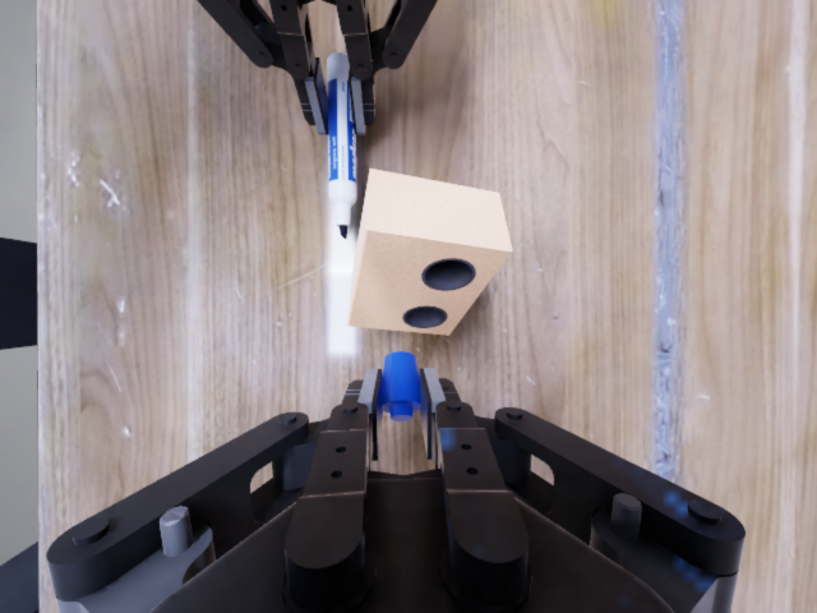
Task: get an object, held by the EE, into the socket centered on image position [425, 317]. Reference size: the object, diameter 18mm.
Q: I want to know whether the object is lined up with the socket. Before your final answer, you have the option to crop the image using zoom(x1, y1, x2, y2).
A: zoom(310, 220, 540, 450)
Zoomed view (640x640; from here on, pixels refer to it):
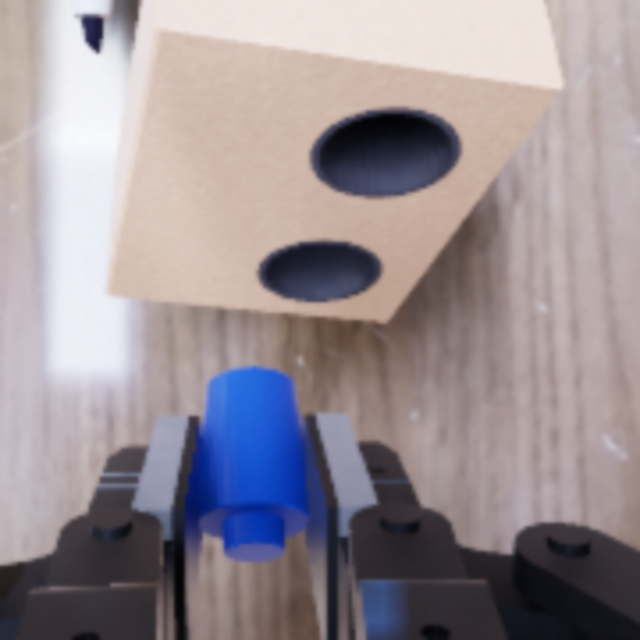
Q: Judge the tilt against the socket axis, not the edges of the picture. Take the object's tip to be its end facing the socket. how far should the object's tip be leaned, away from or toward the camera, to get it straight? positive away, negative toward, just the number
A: -4°
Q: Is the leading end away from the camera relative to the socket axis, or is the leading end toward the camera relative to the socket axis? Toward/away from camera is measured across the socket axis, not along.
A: Toward
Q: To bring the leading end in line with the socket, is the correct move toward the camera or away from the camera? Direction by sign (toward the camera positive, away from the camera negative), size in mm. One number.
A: -6.9
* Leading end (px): (251, 387)
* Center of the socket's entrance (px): (319, 272)
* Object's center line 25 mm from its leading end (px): (253, 532)
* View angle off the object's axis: 63°
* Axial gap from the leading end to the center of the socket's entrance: 25.9 mm
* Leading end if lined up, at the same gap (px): (326, 400)
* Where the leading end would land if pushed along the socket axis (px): (250, 256)
